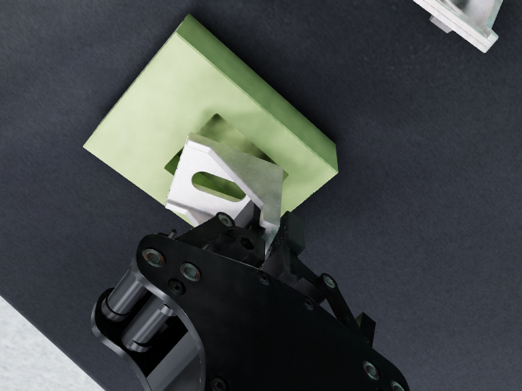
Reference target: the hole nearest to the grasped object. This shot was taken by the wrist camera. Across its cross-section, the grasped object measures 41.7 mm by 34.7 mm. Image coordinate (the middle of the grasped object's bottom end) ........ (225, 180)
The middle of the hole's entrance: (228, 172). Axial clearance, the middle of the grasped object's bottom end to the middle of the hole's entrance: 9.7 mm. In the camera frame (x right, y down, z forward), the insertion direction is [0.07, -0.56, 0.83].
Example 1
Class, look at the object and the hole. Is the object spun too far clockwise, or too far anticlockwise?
anticlockwise
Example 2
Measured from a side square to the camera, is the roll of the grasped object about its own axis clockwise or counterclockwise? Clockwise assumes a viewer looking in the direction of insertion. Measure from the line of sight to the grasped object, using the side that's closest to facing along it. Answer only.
clockwise
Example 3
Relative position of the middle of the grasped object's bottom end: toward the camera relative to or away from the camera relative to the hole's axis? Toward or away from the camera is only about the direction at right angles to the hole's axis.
toward
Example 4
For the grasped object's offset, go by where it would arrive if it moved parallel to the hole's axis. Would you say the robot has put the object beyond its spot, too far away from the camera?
No
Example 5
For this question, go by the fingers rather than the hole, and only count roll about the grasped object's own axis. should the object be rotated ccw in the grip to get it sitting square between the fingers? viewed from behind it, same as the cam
no
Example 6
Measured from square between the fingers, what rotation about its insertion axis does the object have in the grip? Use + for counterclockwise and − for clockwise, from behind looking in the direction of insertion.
14.1°
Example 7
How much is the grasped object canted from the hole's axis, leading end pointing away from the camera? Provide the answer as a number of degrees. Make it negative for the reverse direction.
-0.2
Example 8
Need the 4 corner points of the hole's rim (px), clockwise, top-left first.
(216, 112), (293, 176), (238, 224), (163, 167)
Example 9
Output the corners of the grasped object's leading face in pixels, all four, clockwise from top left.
(186, 157), (269, 187), (263, 202), (181, 173)
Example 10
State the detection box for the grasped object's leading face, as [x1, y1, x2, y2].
[181, 157, 269, 202]
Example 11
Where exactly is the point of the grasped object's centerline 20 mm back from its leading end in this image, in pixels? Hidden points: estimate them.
(218, 208)
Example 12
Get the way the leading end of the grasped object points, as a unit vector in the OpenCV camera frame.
[0.07, -0.56, 0.83]
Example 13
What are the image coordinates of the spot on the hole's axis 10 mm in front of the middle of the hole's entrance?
(225, 184)
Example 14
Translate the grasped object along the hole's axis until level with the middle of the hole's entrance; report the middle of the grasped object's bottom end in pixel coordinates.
(228, 168)
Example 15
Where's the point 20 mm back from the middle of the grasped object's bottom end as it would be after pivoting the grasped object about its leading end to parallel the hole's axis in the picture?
(219, 208)
